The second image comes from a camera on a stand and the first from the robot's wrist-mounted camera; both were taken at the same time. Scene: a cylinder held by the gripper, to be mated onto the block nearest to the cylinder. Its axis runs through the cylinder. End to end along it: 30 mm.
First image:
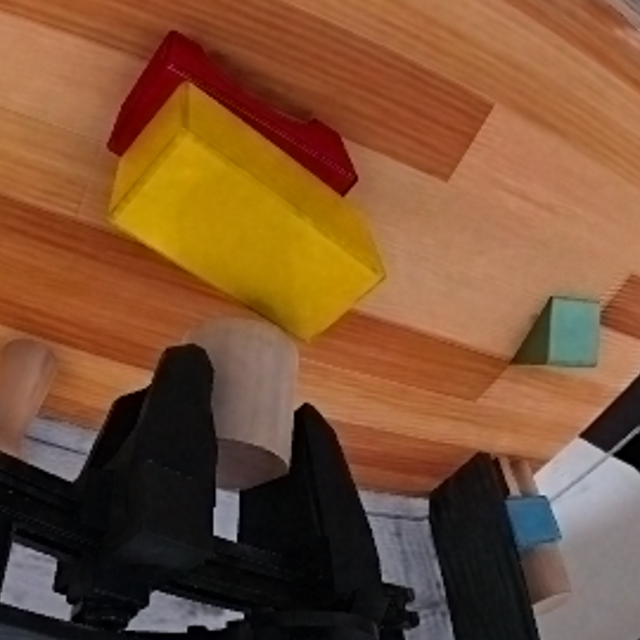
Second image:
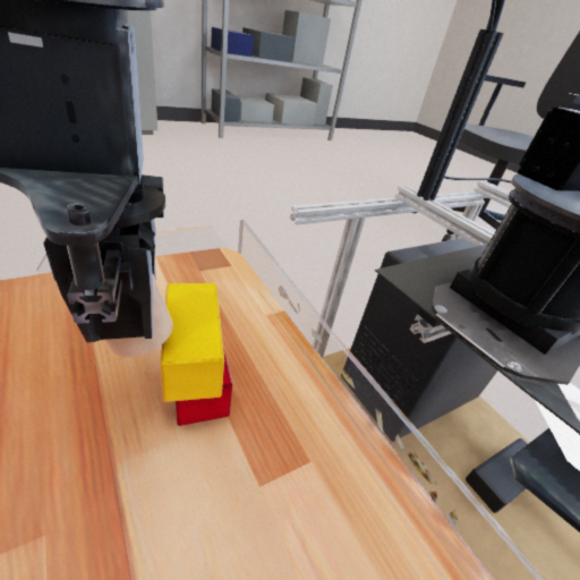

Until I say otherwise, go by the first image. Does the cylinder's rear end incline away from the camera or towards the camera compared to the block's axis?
Away
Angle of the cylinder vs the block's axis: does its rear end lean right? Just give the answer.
No
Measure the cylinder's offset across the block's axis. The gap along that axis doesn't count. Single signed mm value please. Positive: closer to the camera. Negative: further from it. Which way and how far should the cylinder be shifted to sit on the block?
27
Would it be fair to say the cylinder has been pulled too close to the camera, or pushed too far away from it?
pushed
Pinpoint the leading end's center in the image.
(239, 353)
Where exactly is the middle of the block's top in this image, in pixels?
(253, 252)
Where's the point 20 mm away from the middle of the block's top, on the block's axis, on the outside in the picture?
(259, 312)
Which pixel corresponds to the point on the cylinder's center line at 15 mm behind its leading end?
(231, 406)
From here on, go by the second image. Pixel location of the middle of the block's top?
(192, 316)
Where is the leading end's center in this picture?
(141, 332)
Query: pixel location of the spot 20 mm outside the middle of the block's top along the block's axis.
(192, 285)
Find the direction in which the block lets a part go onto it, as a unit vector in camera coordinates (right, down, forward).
[-0.15, 0.80, 0.59]
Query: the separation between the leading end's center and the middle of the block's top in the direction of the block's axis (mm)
4
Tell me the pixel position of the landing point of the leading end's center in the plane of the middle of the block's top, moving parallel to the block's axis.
(142, 339)
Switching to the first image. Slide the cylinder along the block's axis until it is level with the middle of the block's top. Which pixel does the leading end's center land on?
(238, 340)
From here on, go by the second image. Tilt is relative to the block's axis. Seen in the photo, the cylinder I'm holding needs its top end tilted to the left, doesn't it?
No
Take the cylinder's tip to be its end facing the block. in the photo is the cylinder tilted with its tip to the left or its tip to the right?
right
